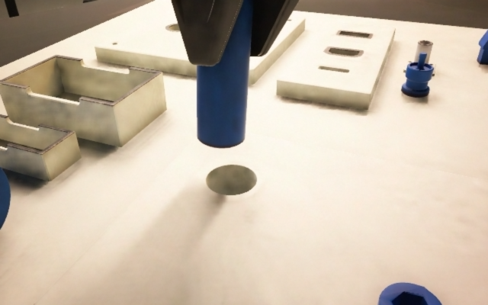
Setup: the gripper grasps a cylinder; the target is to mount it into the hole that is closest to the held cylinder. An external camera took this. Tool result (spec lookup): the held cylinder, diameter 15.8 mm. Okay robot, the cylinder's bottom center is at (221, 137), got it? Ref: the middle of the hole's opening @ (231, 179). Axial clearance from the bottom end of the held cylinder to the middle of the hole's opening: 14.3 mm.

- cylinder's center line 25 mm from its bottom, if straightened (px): (217, 65)
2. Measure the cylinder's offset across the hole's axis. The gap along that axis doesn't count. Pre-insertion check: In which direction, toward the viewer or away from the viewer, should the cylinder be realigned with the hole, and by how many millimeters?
Toward the viewer, 3.9 mm
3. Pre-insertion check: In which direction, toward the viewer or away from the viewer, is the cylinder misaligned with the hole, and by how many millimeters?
Away from the viewer, 3.9 mm
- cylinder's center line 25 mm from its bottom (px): (223, 63)
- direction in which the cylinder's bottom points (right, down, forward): [-0.05, 0.86, 0.50]
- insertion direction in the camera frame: [0.01, 0.84, 0.54]
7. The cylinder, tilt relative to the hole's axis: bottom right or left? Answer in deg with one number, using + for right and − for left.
-3.7
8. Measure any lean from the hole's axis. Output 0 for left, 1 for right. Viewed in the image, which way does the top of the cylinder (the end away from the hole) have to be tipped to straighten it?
0
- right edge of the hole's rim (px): (256, 178)
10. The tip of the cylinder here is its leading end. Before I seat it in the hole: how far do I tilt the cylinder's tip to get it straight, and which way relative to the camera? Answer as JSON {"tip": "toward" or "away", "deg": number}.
{"tip": "away", "deg": 2.6}
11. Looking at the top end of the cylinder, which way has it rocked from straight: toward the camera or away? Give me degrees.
Away from the camera, 2.6°
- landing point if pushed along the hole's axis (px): (222, 172)
